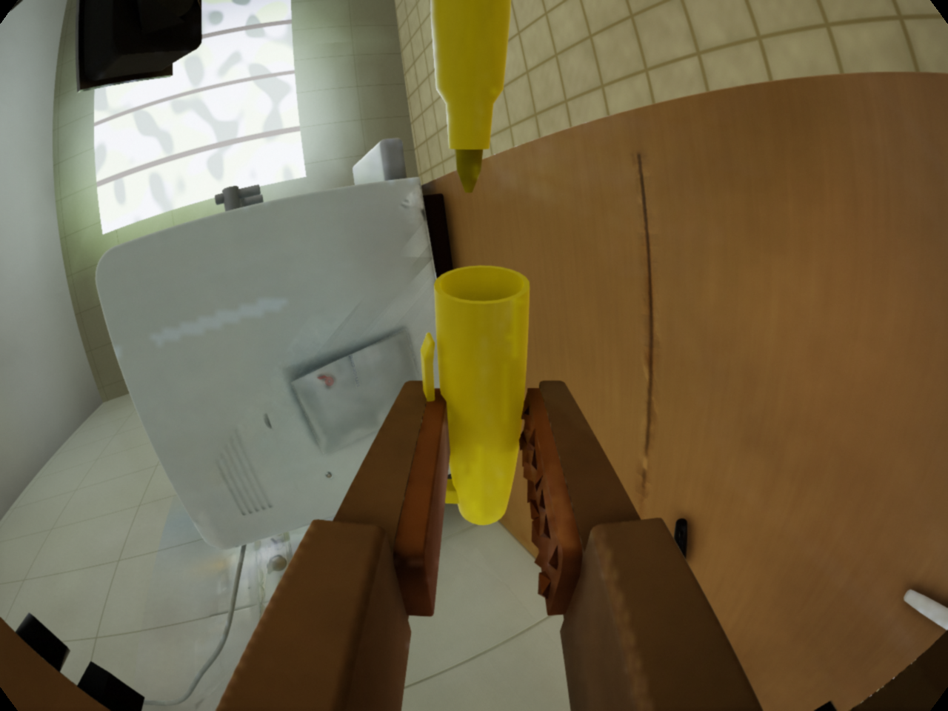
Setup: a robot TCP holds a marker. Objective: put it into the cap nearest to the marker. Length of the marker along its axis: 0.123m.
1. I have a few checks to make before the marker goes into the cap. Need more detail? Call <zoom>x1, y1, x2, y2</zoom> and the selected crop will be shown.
<zoom>230, 0, 680, 450</zoom>
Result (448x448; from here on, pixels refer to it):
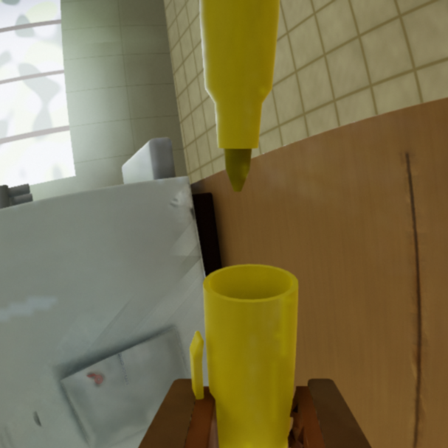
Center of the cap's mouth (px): (250, 281)
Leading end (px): (237, 191)
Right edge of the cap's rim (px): (292, 280)
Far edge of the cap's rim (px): (249, 265)
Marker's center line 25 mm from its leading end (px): (239, 9)
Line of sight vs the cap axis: 66.4°
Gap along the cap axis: 12.1 mm
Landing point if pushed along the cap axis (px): (239, 273)
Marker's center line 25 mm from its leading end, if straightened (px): (234, 9)
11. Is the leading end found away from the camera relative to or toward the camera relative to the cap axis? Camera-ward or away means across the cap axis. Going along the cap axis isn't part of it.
Away
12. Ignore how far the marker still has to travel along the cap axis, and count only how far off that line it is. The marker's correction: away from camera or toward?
Toward the camera.
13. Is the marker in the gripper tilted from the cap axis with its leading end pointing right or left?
Left
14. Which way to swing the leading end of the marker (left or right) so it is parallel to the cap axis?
Right
